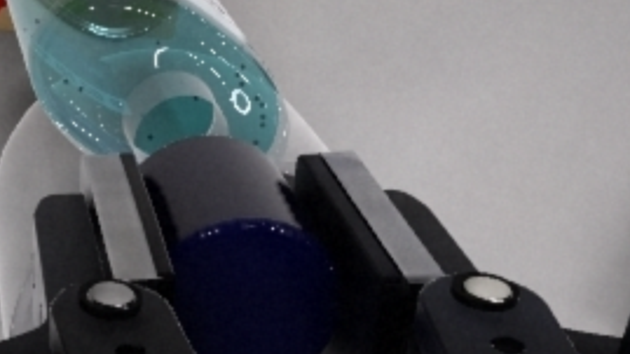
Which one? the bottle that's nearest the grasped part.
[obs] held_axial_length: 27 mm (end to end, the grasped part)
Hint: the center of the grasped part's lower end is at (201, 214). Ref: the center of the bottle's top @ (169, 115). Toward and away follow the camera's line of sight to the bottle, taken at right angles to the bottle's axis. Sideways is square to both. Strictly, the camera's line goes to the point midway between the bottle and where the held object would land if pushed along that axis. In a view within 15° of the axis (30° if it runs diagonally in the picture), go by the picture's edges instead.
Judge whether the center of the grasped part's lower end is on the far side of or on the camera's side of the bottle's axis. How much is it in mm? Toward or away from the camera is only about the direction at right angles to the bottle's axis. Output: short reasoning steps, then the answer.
Leading end at (201, 214), bottle at (169, 115)
Gap along the axis ≈ 37.3 mm
Pushed straight on, it lands at (146, 105)
Its miss has a component of 19.5 px towards the camera
Scale that way ≈ 5.47 px/mm
Offset = 19.5 / 5.47 = 3.6 mm
Answer: 3.6 mm to the camera's side
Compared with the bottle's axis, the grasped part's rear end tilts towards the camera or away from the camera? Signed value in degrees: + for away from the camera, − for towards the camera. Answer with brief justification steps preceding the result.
If it were straight, the grasped part would be seen about 32° from end-on
It's seen about 29° from end-on
Its rear end leans 32 - 29 = 3° towards the camera, so its leading end points away from the camera
Answer: -3
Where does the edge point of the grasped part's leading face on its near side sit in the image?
(165, 144)
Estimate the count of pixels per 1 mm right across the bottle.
6.2
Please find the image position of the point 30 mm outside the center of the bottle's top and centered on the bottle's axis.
(214, 200)
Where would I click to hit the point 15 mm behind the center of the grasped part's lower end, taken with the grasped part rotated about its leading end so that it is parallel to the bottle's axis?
(228, 270)
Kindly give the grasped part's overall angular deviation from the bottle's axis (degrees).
4
